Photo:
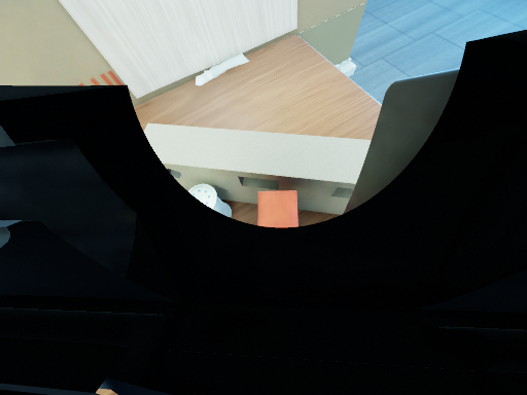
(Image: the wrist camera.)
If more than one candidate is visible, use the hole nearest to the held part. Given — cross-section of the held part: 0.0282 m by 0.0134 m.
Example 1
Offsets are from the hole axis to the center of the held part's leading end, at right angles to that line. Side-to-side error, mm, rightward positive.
15.4 mm
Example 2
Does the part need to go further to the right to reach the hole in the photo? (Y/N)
N
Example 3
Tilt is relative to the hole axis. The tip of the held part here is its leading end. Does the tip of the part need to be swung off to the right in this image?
Yes.
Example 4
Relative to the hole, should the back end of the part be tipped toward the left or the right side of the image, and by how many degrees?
Toward the left side, 10 degrees
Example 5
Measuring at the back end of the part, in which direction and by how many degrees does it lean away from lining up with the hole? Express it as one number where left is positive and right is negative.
-10°
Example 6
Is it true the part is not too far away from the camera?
Yes
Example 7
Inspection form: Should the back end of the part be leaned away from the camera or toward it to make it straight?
The back end should be leaned 10° toward the camera.
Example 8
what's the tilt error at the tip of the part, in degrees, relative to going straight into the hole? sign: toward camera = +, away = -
+10°
